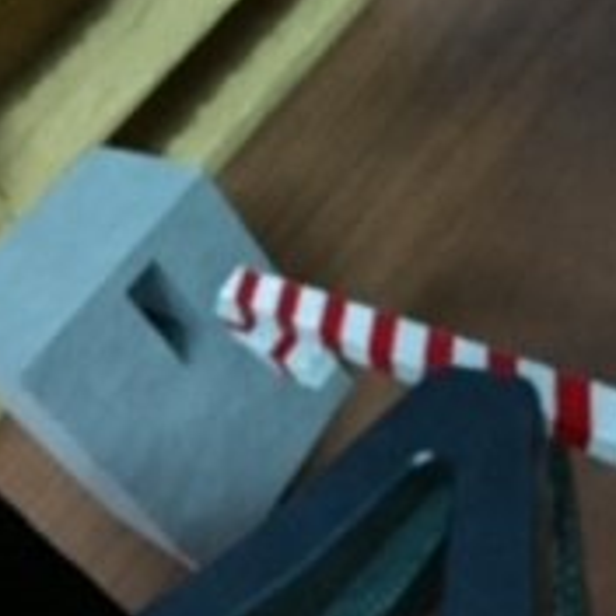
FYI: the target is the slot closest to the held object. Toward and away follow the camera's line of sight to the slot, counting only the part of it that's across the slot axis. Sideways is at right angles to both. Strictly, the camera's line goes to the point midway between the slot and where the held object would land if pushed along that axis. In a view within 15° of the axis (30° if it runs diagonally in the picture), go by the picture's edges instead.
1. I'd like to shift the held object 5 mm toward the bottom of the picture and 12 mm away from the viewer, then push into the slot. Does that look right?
Yes. It's already straight, so go ahead.

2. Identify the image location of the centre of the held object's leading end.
[235, 310]

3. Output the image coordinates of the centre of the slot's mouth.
[171, 314]

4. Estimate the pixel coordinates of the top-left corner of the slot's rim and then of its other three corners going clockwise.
[153, 258], [214, 335], [188, 369], [123, 292]

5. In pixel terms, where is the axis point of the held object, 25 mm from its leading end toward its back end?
[322, 344]

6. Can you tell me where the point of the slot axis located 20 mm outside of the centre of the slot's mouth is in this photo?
[226, 336]

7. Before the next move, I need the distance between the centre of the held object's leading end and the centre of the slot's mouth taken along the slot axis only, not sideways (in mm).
33

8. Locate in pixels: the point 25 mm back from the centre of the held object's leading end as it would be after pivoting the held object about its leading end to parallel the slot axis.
[324, 342]

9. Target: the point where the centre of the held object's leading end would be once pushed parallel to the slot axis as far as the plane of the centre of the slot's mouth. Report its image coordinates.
[140, 276]

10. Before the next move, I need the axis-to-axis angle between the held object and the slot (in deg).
1
